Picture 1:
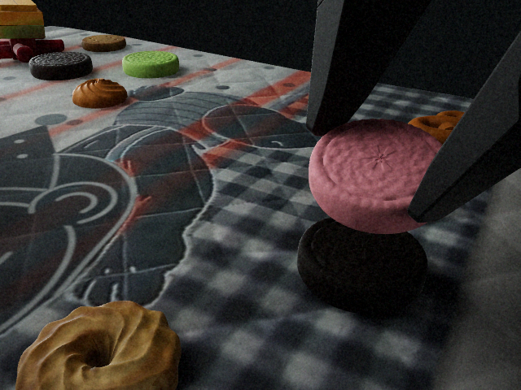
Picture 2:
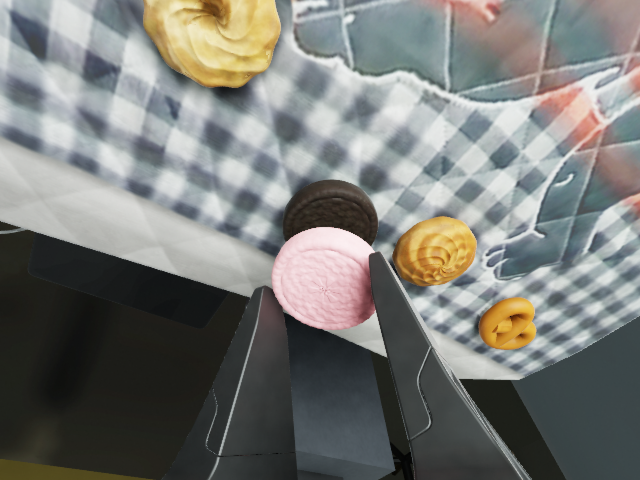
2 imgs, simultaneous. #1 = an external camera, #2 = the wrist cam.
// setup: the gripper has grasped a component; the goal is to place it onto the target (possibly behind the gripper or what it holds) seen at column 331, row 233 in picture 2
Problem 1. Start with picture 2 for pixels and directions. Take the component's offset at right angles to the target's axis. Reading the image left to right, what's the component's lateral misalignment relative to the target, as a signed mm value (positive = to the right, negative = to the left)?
-3.0 mm
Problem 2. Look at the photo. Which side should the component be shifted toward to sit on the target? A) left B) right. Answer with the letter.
B
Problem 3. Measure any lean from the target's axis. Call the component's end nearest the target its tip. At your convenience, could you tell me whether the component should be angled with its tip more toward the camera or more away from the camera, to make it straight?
Toward
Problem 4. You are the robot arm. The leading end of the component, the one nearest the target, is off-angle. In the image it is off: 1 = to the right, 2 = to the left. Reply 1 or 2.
1
